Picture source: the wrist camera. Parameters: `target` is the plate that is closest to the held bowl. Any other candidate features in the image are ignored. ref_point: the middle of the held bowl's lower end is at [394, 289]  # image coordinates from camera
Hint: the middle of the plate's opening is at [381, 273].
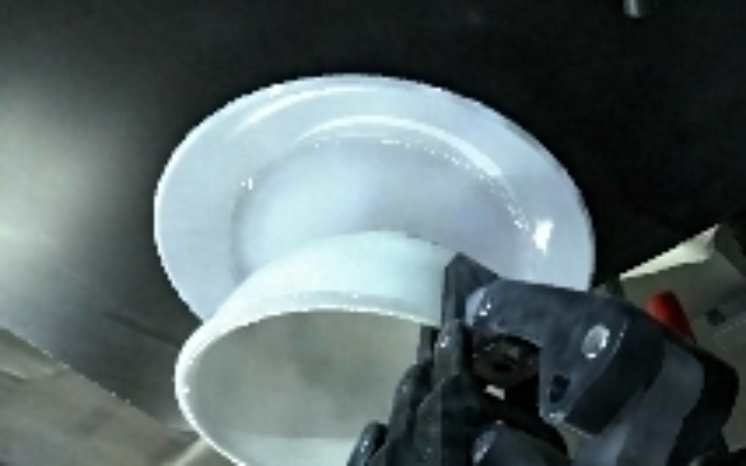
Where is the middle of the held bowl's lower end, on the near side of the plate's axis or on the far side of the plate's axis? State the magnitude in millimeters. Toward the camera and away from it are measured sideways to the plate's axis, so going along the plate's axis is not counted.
Hard to tell from this view: somewhere between 5 mm to the near side and 5 mm to the far side. A closer look or another angle would help.
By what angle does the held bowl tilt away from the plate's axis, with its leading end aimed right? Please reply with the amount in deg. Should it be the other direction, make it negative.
+2.0
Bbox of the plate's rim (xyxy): [167, 95, 582, 388]
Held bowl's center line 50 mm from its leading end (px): [373, 390]
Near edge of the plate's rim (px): [411, 98]
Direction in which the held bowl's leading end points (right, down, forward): [0.02, -0.62, 0.79]
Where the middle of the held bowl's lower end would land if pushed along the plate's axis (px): [396, 280]
